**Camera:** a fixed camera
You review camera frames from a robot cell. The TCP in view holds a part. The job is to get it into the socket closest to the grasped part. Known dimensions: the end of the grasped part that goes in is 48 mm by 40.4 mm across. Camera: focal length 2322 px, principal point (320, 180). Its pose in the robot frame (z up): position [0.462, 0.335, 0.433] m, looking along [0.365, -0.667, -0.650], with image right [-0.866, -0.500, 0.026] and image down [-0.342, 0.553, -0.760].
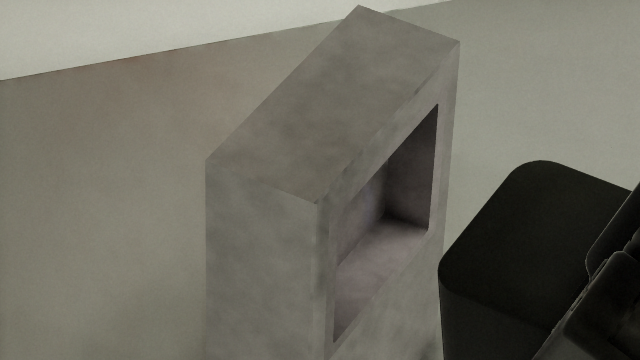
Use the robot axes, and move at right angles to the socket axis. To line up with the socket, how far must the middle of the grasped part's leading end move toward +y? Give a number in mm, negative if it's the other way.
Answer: -2.0

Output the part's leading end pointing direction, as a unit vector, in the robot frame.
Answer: [1.00, -0.07, -0.06]

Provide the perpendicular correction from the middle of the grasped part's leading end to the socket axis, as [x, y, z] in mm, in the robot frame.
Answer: [0.0, -2.0, 1.2]

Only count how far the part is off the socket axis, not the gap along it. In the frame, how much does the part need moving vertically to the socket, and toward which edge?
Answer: 2.3 mm, toward the top edge

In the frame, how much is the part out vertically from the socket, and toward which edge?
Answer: 2.3 mm, toward the bottom edge

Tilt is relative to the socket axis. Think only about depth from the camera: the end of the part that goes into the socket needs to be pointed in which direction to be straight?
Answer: Toward the camera

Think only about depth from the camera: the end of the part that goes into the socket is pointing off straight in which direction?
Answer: Away from the camera

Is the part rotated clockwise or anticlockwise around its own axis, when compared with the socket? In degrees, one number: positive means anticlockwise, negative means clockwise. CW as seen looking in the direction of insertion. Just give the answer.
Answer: 7

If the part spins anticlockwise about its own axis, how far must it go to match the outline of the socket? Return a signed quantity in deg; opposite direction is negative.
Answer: -7

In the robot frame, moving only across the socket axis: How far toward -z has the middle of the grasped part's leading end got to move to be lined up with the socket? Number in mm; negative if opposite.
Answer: -1.2
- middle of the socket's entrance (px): (386, 222)
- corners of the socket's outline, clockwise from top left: (439, 100), (428, 229), (332, 345), (338, 214)
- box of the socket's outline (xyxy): [332, 100, 439, 345]
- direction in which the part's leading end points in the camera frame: [-0.83, -0.34, 0.45]
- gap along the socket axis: 26.6 mm
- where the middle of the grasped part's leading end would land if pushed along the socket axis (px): (381, 230)
